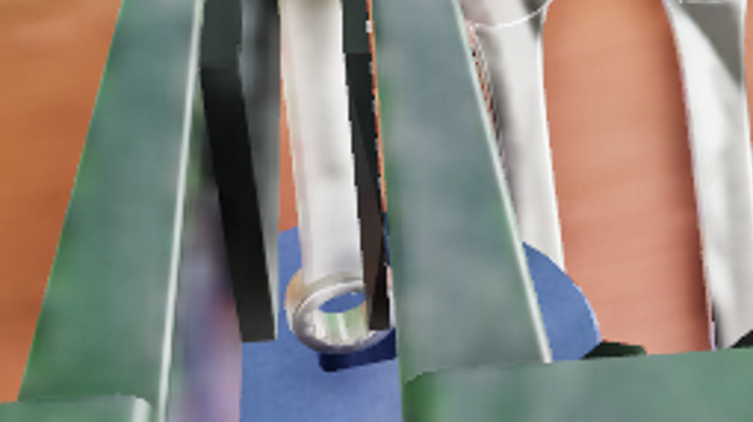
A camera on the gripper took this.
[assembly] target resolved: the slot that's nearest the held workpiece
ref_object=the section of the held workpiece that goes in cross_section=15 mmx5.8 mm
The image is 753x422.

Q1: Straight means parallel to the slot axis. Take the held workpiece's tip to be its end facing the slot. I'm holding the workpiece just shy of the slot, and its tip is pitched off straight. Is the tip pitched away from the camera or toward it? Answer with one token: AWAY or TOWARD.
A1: AWAY

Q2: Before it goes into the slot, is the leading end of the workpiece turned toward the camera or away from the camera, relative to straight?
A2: away

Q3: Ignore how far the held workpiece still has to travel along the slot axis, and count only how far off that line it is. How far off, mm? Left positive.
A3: 4 mm

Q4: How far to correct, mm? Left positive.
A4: -4 mm

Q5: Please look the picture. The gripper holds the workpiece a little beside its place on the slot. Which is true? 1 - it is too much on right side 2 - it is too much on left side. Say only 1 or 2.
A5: 2
